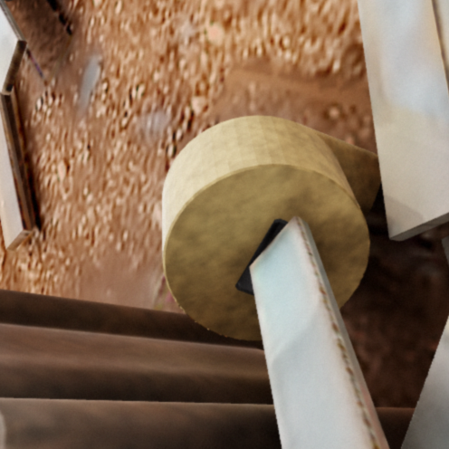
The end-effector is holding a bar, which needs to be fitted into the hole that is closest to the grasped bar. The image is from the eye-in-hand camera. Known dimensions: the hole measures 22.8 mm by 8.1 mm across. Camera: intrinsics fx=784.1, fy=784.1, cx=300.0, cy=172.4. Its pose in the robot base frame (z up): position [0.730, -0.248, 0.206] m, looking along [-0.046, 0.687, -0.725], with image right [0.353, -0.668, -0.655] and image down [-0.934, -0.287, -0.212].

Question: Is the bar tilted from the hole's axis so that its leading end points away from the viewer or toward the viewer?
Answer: away

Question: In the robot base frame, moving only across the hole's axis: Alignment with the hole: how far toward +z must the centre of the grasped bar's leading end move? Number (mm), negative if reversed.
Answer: -1.6

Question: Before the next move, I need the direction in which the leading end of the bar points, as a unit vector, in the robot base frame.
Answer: [0.25, 0.83, -0.49]

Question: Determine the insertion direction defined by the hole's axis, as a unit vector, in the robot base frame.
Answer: [0.32, 0.84, -0.44]

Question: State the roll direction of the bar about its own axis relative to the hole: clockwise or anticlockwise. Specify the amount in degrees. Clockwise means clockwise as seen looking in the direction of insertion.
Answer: 12° clockwise

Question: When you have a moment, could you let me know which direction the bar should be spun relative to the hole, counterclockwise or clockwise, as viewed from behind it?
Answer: Counterclockwise

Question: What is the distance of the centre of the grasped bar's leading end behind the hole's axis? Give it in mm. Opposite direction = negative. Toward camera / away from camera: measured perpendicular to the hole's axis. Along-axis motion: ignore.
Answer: -5.8

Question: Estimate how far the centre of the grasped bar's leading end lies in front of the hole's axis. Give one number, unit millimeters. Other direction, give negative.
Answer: 5.8

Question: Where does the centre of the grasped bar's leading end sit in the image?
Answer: [278, 246]

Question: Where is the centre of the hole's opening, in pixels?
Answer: [268, 258]

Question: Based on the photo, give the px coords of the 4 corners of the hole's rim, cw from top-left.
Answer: [275, 220], [301, 230], [262, 295], [236, 285]

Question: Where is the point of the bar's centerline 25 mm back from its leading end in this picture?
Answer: [291, 295]

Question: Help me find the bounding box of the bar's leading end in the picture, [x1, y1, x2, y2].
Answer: [247, 214, 309, 278]

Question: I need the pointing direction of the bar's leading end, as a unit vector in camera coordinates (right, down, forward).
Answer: [-0.15, -0.37, 0.92]

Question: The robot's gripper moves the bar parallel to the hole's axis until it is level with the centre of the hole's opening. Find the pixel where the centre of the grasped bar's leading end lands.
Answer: [276, 238]
